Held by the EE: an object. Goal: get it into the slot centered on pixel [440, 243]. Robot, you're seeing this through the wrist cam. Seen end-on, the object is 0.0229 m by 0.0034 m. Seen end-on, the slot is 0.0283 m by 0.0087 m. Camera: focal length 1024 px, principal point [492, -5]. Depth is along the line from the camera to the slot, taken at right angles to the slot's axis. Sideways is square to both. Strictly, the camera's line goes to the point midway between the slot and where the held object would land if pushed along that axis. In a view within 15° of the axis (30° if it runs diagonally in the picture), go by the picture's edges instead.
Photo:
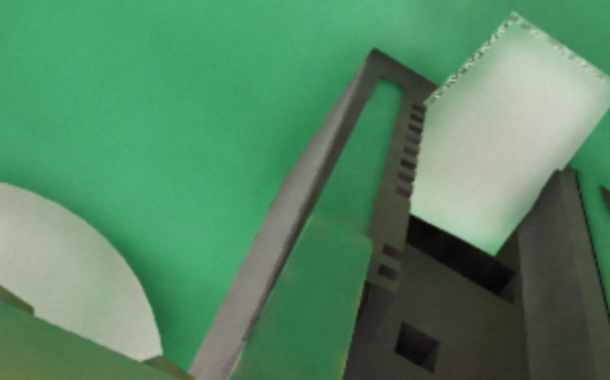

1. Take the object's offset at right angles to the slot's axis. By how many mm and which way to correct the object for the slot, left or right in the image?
4 mm right
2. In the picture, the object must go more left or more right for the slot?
More right
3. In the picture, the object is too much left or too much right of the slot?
Too much left
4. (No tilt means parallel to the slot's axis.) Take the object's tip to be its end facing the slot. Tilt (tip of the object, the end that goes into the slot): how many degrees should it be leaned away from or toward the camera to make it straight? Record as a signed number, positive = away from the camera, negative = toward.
-3°
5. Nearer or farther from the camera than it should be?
nearer
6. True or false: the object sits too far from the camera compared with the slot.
False
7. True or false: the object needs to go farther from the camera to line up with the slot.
True
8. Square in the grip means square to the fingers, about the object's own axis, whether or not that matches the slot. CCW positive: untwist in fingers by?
-7°
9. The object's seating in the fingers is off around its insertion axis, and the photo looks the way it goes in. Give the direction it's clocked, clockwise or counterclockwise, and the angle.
counterclockwise, 7°
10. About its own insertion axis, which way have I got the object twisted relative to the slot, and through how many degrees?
Counterclockwise, through 7 degrees.
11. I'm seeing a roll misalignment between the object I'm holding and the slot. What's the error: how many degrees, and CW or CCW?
7° CCW
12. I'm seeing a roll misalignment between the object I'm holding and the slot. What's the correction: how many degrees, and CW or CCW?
7° CW
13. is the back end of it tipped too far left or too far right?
right
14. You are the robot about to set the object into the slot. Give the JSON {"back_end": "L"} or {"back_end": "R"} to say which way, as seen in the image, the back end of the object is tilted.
{"back_end": "R"}
